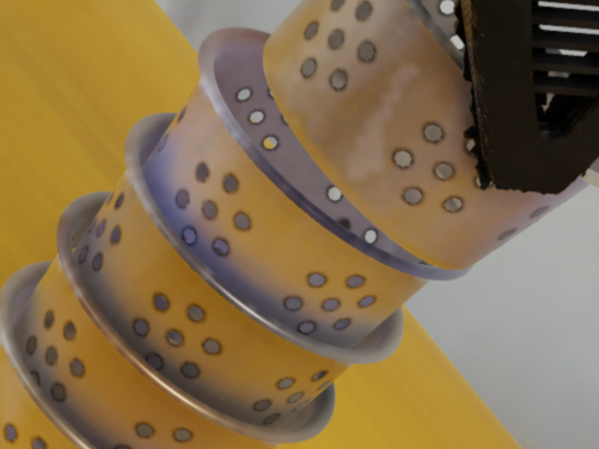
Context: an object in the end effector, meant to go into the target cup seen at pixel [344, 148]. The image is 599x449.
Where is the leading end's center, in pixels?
(365, 156)
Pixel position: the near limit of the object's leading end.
(336, 192)
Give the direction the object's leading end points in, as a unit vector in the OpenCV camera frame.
[-0.72, 0.64, 0.27]
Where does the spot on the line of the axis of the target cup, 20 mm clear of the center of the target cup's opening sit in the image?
(403, 80)
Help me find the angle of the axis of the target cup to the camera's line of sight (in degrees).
69 deg
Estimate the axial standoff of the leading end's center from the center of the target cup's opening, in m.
0.0136 m
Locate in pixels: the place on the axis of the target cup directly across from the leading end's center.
(384, 102)
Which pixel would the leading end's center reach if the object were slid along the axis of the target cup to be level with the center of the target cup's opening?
(322, 204)
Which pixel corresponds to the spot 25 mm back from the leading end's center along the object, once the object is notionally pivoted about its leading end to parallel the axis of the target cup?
(444, 65)
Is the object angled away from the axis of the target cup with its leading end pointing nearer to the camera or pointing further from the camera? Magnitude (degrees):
Nearer, 4 deg
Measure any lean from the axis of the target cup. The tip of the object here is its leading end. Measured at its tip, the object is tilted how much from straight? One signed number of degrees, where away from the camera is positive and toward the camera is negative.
-4°
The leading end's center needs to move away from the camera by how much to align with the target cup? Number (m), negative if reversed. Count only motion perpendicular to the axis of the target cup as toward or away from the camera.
+0.0315
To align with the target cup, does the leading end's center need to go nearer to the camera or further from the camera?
Further
